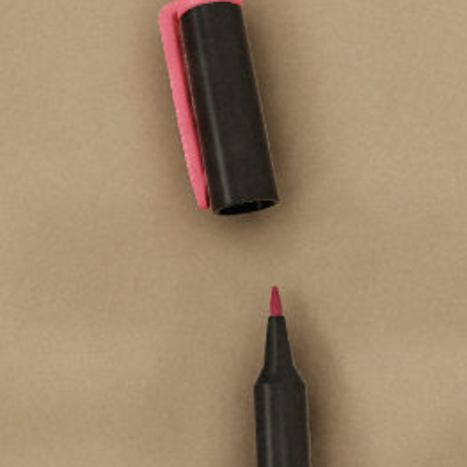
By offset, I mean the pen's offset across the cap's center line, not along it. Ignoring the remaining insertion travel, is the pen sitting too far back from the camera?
Yes.

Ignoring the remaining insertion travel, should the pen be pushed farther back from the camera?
No.

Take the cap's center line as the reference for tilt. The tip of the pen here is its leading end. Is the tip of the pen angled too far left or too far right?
Too far right

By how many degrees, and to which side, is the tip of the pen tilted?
8° to the right

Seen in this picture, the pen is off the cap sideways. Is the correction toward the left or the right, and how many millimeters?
Toward the left, 2.1 mm

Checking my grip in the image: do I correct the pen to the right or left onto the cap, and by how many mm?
Left, 2.1 mm

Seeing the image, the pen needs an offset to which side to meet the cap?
The left

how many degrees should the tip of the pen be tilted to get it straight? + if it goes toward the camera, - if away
+6°

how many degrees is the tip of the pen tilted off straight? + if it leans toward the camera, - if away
-6°
